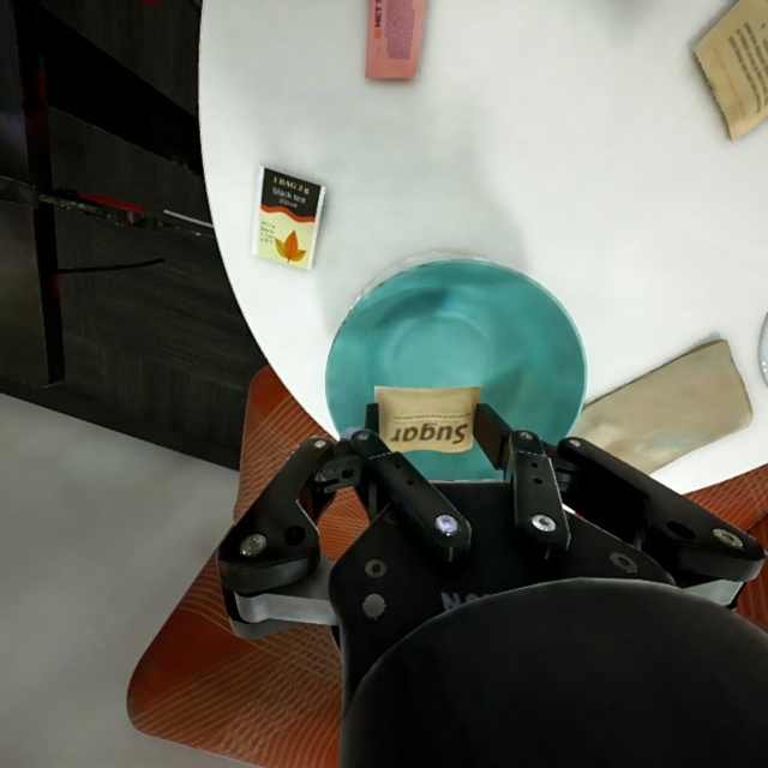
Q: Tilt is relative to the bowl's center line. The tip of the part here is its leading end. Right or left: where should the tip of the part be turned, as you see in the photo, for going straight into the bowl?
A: right

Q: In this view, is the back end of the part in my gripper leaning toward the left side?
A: No

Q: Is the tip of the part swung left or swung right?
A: It's swung left.

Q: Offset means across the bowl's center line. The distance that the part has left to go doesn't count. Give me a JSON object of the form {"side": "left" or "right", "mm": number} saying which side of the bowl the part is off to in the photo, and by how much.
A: {"side": "left", "mm": 17.7}

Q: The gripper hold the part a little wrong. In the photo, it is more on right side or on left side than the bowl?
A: Left side

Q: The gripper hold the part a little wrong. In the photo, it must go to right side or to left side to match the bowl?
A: Right side

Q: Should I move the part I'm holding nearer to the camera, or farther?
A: I should move it nearer.

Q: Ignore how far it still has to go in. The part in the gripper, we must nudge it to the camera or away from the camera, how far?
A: To the camera, 4.5 mm.
